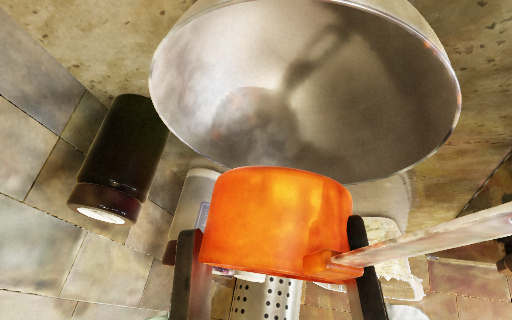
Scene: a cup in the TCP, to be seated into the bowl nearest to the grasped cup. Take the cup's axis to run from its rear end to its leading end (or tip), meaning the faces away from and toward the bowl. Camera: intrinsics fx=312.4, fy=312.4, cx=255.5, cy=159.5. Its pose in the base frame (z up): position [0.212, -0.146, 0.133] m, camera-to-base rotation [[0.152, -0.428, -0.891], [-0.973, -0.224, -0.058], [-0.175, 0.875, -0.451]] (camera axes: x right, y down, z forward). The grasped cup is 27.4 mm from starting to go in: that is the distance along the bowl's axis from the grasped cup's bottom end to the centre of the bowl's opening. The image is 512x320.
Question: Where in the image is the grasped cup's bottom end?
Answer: (282, 187)

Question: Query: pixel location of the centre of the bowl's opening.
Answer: (291, 128)

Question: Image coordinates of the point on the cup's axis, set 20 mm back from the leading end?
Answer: (276, 239)

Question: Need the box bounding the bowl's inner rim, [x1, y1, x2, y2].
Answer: [151, 0, 456, 186]

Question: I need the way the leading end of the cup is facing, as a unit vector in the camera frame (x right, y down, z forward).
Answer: [0.14, -0.92, 0.36]

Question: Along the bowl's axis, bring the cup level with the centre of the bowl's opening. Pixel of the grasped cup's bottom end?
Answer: (291, 128)

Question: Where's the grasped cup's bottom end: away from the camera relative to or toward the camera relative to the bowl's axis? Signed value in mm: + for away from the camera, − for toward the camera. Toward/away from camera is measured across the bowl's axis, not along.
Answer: 0.3

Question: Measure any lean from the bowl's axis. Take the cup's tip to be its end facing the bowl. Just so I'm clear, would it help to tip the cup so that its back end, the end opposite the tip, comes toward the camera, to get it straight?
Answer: Yes

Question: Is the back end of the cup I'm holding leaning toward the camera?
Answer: No.

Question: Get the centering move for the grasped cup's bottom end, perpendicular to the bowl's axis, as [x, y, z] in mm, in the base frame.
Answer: [0.3, 0.1, 0.0]

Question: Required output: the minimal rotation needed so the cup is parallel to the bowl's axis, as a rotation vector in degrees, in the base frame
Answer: [-3, 6, 0]

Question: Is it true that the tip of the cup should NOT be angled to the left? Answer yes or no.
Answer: yes
